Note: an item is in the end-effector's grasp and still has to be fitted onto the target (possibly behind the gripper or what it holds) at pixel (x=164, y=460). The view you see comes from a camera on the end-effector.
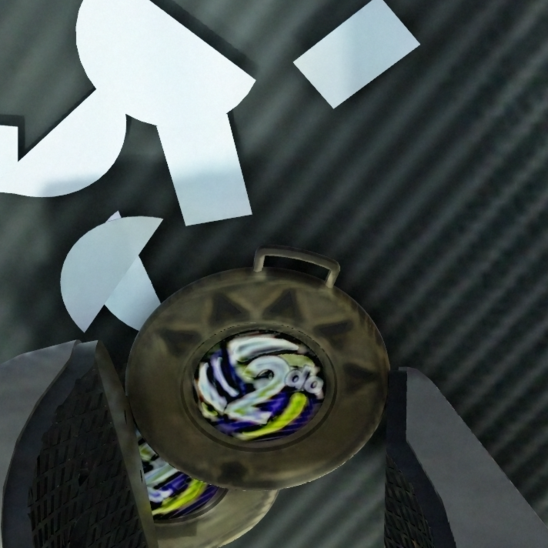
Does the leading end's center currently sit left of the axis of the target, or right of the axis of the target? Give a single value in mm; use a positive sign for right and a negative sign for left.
+13

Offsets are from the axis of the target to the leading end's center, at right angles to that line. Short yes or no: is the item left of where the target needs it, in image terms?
No

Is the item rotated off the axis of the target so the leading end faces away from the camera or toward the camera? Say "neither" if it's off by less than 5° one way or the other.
neither

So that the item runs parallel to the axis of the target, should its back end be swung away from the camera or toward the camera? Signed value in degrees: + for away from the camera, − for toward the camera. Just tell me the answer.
+1

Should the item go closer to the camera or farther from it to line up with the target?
Farther

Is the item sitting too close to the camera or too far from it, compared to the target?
Too close

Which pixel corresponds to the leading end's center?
(262, 370)

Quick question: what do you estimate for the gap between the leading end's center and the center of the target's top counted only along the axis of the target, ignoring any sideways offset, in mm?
1 mm

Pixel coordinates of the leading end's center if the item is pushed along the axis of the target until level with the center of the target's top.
(262, 365)
